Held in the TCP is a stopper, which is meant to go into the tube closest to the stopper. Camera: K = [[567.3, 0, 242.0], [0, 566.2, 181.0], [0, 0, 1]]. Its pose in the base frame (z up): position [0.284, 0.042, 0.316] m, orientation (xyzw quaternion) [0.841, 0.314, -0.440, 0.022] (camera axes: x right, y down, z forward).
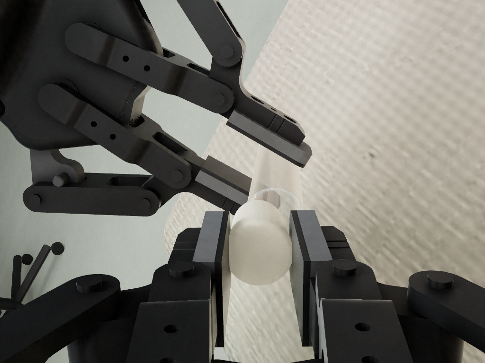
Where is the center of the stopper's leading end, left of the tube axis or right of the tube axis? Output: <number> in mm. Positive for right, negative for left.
-5.3
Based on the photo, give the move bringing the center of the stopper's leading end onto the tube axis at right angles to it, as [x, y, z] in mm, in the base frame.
[2.5, 2.8, -3.8]
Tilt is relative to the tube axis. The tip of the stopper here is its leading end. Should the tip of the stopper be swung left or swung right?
It should be swung right.
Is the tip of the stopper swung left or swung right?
It's swung left.
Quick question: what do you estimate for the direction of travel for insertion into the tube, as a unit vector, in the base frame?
[-0.81, -0.05, -0.58]
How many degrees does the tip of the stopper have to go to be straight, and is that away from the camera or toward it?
3°, toward the camera
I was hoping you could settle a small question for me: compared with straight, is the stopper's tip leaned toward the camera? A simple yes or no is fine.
No
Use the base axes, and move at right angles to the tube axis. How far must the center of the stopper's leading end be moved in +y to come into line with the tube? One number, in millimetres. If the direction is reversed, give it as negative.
2.8
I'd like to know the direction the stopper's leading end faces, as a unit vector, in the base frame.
[-0.82, -0.12, -0.56]
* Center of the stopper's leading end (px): (257, 223)
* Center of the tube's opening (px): (274, 216)
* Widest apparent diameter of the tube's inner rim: 52 px
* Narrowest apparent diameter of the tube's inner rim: 49 px
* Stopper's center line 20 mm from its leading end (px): (258, 242)
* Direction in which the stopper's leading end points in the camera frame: [0.01, -0.22, 0.98]
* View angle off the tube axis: 19°
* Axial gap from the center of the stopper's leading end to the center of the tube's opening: 7.0 mm
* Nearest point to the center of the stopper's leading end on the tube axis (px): (274, 223)
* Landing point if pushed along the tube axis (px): (258, 216)
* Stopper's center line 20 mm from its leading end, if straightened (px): (254, 245)
